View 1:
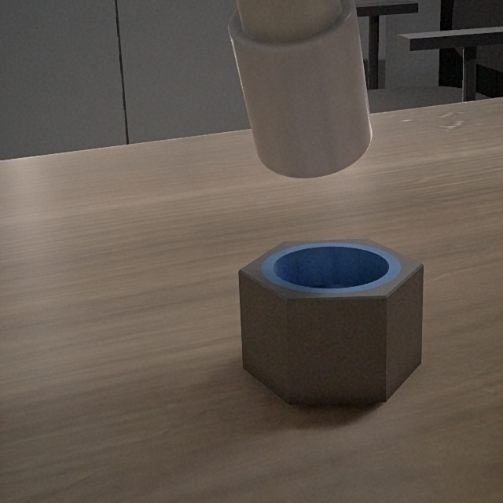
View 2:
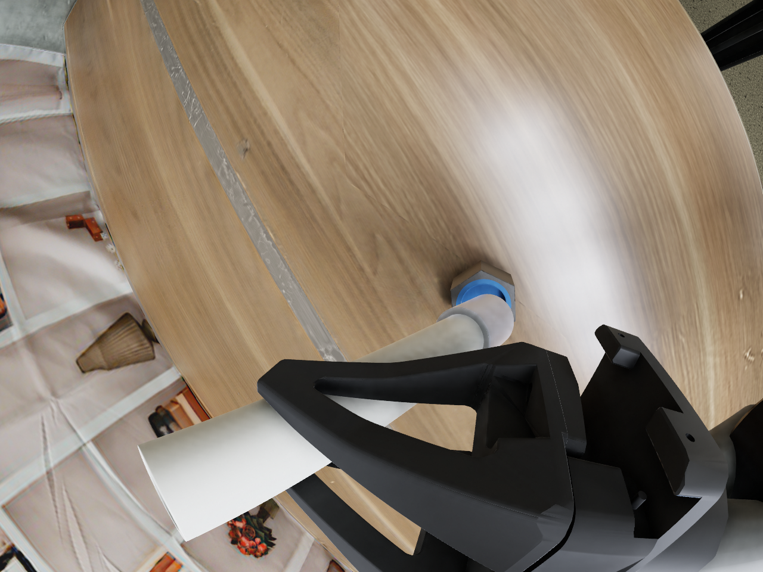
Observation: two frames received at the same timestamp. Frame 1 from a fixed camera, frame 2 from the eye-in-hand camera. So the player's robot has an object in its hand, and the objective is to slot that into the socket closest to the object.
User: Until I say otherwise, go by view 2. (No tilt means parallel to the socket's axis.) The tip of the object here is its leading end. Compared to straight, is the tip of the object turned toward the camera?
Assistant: No

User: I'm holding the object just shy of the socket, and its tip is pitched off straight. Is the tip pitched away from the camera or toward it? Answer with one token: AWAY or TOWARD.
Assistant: AWAY

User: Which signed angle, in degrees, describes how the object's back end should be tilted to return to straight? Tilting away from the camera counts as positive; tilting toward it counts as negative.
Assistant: +9°

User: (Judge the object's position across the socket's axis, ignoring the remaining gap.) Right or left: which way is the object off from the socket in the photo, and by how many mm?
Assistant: Right, 4 mm

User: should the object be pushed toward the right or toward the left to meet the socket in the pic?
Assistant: toward the left

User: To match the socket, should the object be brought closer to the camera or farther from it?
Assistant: Farther

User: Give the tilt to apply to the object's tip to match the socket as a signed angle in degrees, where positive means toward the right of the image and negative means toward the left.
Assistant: -22°
